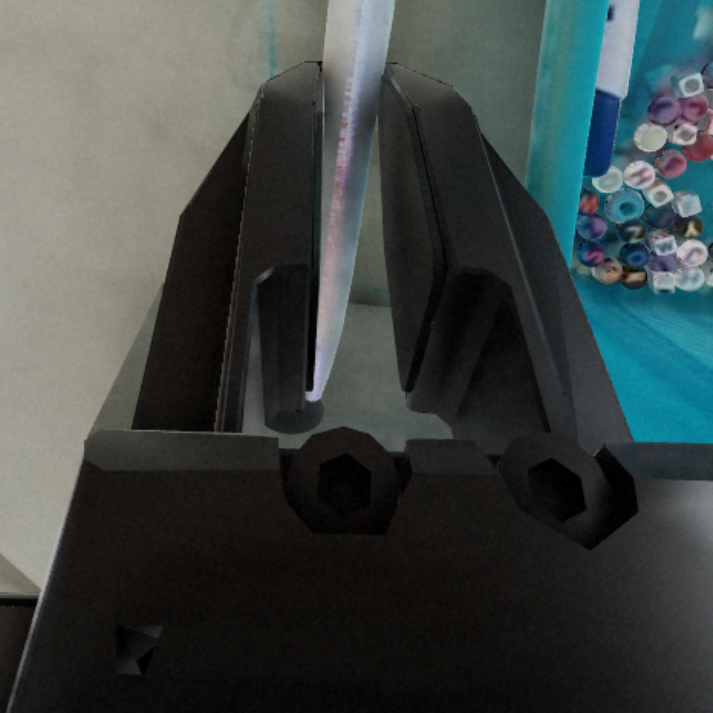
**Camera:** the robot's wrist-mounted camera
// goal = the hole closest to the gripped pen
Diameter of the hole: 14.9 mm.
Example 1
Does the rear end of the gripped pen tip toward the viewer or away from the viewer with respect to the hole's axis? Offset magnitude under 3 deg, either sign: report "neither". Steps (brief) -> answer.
If it were straight, the gripped pen would be seen about 50° from end-on
It's seen about 51° from end-on
Its rear end leans 51 - 50 = 1° away from the viewer, so its leading end points toward the viewer
=> neither
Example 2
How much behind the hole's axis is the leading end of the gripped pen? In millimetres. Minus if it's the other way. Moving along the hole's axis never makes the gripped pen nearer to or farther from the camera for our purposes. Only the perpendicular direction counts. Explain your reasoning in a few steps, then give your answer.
Leading end at (311,397), hole at (289,407)
Gap along the axis ≈ 6.7 mm
Pushed straight in, it lands at (307,423)
Its miss has a component of 13.5 px toward the viewer
Scale that way ≈ 3.47 px/mm
Offset = 13.5 / 3.47 = 3.9 mm
=> -3.9
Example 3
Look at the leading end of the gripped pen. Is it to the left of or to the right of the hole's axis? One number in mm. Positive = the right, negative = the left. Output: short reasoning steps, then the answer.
Leading end at (311,397), hole at (289,407)
Gap along the axis ≈ 6.7 mm
Pushed straight in, it lands at (307,423)
Its miss has a component of 20.7 px to the right
Scale that way ≈ 4.82 px/mm
Offset = 20.7 / 4.82 = 4.3 mm
=> 4.3
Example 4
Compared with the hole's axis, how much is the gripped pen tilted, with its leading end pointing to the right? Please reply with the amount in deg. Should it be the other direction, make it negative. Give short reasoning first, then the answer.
Leading end at (311,397)
50 mm back along its center line: (341,162)
If it were straight, that would be at (345,163)
The difference has a component of 3.9 px to the left
At about 5.69 px/mm, that's 3.9 / 5.69 = 0.7 mm
Its rear end leans asin(0.7 / 50) = 1° that way, so its leading end points to the right
=> 1
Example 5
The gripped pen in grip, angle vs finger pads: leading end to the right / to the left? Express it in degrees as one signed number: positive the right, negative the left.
-4
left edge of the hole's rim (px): (253,401)
